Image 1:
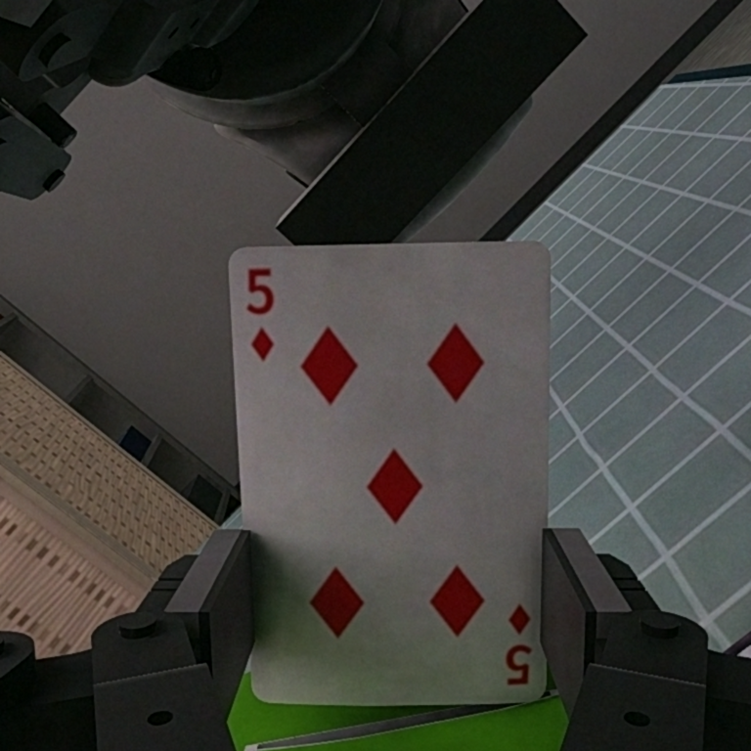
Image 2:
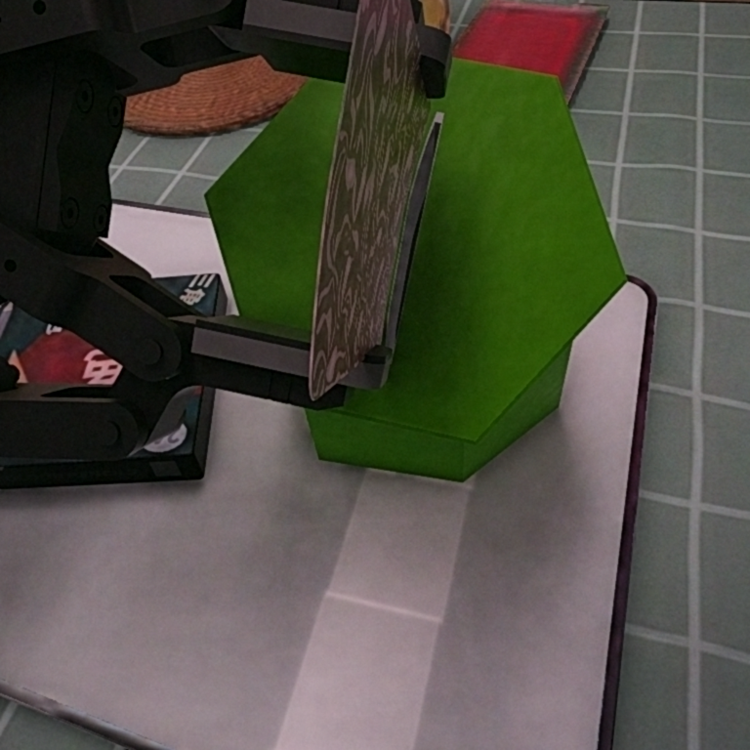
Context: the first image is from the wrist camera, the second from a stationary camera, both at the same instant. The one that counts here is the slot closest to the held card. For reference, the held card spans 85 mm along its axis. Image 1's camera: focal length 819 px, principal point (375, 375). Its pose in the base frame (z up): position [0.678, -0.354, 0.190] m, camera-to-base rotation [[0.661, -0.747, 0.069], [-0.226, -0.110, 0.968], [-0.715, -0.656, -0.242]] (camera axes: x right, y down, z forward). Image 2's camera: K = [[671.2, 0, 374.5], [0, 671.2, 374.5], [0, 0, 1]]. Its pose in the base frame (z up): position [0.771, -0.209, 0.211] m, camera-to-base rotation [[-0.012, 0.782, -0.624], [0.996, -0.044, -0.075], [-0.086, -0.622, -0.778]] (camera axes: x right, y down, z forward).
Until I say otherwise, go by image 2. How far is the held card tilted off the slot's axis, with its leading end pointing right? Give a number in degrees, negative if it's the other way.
4
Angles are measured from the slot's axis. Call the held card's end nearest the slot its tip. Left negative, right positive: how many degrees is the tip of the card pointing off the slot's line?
4°
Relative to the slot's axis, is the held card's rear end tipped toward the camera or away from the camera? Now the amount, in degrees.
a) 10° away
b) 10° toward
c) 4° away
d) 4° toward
b
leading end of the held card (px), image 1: (398, 703)
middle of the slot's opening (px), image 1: (402, 723)
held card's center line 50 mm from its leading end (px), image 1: (393, 445)
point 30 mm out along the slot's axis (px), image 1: (370, 577)
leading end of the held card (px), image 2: (402, 229)
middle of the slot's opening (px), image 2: (409, 236)
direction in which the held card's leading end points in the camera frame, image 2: [0.12, -0.12, 0.99]
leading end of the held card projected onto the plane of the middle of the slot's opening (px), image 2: (403, 235)
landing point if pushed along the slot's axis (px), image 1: (403, 728)
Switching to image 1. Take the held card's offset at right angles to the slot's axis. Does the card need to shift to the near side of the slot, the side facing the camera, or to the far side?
far
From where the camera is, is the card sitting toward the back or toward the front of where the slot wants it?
front
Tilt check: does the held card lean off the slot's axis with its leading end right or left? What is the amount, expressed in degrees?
left, 11°
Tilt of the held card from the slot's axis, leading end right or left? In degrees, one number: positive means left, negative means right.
11
